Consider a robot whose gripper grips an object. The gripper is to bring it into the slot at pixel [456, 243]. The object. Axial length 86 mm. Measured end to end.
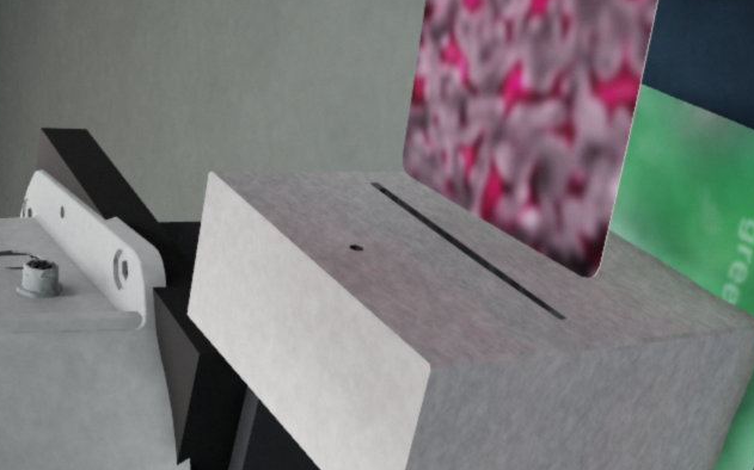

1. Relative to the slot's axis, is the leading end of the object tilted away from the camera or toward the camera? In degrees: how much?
away, 1.0 deg

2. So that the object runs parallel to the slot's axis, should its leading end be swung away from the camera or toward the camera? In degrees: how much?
toward, 1.0 deg

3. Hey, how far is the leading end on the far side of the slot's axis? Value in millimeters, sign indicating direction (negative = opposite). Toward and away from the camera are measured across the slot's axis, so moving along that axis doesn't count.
-20

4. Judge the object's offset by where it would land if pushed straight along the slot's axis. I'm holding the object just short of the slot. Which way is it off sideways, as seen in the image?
Right.

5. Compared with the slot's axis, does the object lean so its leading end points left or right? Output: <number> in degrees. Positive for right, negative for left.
5.2
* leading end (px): [487, 221]
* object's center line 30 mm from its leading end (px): [514, 52]
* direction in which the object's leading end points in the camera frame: [-0.12, 0.91, 0.39]
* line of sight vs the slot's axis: 70.0 deg

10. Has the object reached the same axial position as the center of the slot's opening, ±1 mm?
no
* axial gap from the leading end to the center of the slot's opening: 13 mm
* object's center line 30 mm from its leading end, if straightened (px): [530, 54]
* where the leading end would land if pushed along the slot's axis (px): [470, 286]
